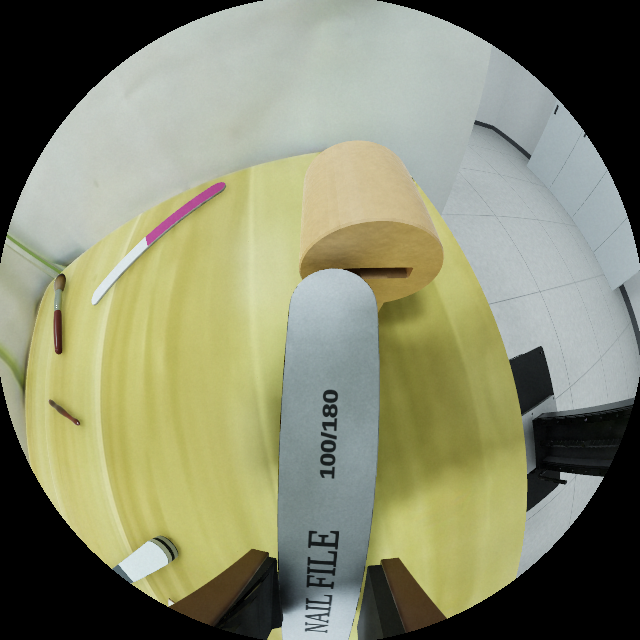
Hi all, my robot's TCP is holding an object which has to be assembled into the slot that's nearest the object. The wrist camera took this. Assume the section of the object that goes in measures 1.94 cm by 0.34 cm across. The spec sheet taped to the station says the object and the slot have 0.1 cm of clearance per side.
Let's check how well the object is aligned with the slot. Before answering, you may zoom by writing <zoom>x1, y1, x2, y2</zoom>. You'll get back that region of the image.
<zoom>130, 170, 500, 540</zoom>
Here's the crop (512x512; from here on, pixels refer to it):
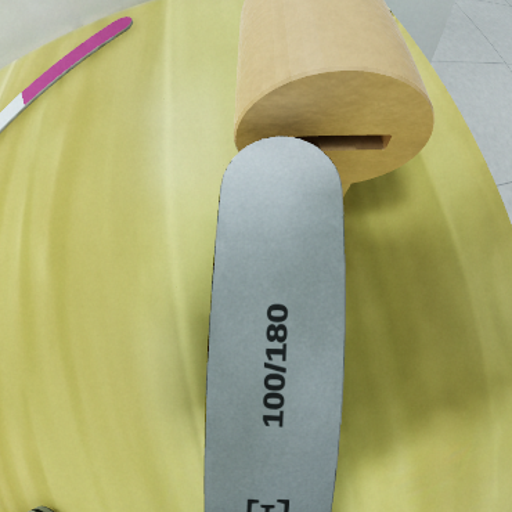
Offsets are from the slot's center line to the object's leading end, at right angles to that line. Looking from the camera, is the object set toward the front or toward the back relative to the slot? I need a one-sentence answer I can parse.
It is set toward the front.
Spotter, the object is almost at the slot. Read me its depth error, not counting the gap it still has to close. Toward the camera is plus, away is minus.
+6.1 mm
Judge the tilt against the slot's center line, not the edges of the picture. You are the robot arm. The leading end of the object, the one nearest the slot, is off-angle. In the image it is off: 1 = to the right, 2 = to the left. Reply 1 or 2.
1
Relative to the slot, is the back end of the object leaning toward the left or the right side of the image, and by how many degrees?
Toward the left side, 3 degrees
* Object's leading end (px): (281, 140)
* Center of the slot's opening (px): (336, 143)
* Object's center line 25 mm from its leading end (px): (278, 288)
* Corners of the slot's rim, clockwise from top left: (281, 137), (392, 134), (385, 149), (281, 152)
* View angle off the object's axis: 57 degrees
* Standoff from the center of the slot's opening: 2.4 mm
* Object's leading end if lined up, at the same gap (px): (338, 153)
